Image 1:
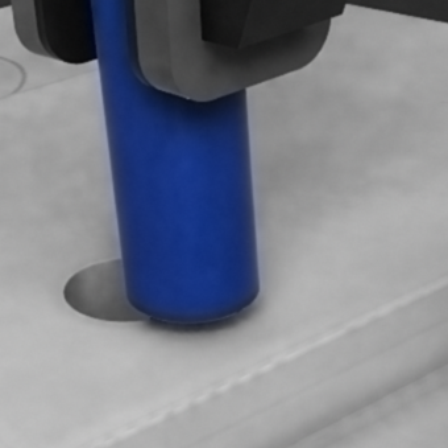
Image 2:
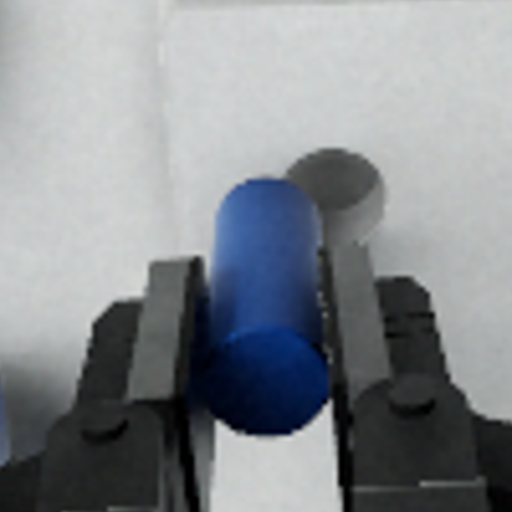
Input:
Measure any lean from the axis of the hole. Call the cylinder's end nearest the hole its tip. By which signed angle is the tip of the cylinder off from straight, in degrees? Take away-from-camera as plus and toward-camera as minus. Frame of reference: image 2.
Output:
+2°
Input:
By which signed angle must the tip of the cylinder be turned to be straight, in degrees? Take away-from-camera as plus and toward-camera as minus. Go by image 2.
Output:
-2°
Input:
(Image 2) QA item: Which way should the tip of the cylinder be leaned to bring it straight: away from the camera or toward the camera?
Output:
The tip should be leaned 2° toward the camera.
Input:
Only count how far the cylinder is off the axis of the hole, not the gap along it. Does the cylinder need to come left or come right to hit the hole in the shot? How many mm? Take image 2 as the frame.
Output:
Right, 10 mm
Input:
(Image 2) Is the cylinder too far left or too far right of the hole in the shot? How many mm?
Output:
Left, 10 mm
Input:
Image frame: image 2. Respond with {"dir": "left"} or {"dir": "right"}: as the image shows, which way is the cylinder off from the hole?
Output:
{"dir": "left"}
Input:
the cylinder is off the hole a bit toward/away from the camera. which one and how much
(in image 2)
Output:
away, 3 mm
